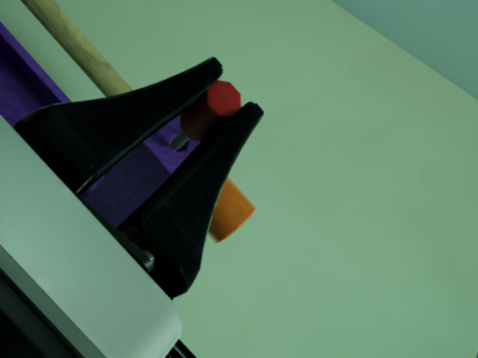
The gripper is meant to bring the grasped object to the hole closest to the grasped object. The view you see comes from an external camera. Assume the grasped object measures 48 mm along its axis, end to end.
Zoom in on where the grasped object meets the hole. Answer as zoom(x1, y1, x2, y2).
zoom(120, 110, 220, 210)
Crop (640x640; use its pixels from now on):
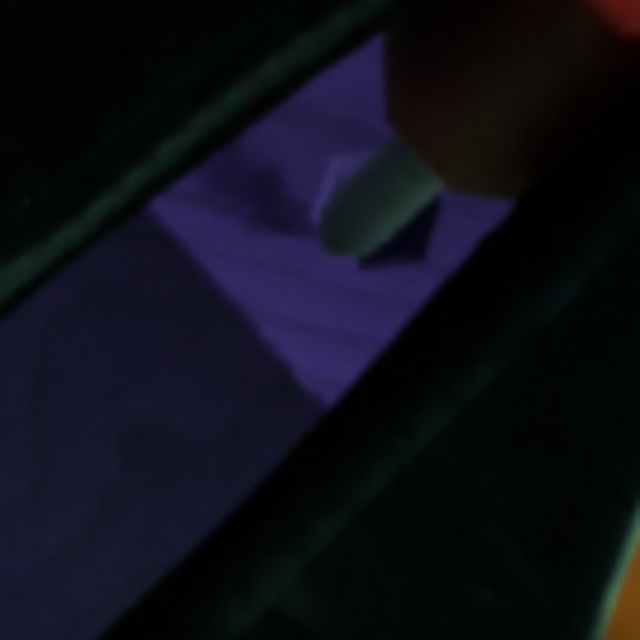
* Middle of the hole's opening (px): (377, 208)
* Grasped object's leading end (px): (335, 241)
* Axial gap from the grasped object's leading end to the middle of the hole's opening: 1.9 mm

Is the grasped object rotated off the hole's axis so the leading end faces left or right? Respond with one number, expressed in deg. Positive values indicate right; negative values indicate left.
-4

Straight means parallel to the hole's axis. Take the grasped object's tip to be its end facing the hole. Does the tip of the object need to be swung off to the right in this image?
Yes.

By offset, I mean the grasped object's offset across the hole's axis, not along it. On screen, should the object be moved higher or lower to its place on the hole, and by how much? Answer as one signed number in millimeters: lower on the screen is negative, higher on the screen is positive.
+2.9 mm

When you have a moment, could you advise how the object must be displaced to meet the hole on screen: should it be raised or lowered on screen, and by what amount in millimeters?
Raised, 2.9 mm

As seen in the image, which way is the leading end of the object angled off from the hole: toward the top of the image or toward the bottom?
bottom

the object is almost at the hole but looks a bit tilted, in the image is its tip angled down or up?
its tip is angled down.
